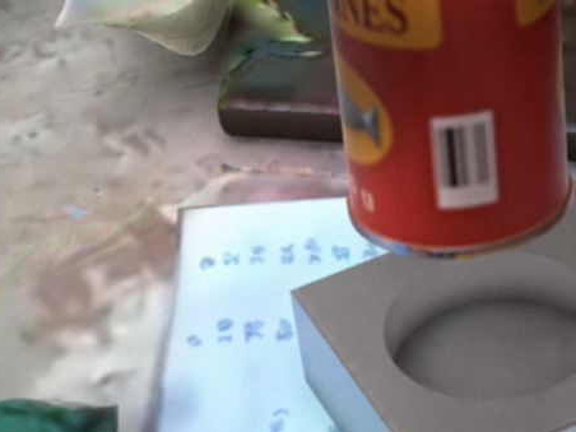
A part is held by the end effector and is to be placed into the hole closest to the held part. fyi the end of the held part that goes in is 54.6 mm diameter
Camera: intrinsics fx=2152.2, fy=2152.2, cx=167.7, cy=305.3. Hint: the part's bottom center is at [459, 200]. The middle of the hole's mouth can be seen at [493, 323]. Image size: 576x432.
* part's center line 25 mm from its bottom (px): [451, 110]
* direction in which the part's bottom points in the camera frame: [0.14, 0.83, 0.54]
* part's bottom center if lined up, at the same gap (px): [482, 207]
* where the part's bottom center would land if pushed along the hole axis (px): [471, 315]

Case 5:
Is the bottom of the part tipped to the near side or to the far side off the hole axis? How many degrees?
7.8 degrees to the near side

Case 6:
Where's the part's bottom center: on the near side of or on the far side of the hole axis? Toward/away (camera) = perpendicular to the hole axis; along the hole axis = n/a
far side

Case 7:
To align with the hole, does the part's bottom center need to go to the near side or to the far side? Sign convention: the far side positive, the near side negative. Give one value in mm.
-3.5
